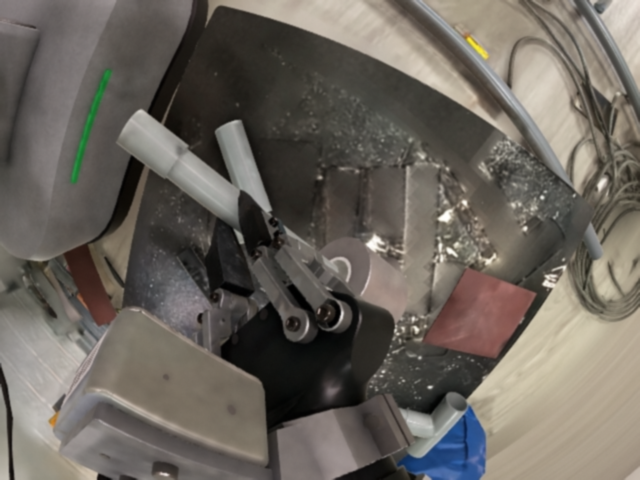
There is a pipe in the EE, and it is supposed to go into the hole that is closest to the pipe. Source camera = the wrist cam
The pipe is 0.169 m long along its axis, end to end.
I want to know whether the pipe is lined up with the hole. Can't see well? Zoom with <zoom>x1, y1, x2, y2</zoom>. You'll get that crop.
<zoom>280, 250, 380, 350</zoom>
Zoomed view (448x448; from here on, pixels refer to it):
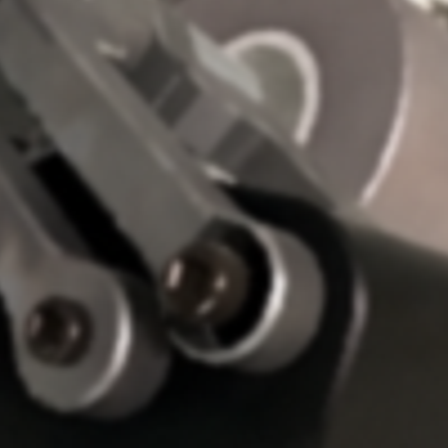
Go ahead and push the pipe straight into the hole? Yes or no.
No. Swing the pipe's tail end 4° toward the bottom of the picture and 9° toward the viewer, pivoting on its leading end. Move the pipe 3.0 mm toward the top of the picture. Then push it straight in.
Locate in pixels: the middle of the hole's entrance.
(238, 118)
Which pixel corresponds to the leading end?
(212, 124)
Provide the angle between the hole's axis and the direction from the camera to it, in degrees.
48
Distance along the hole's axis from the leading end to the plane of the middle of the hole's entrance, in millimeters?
3.9 mm
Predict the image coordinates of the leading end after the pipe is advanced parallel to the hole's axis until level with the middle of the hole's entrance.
(228, 133)
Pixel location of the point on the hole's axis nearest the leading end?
(223, 108)
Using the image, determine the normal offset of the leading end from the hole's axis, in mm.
3.0
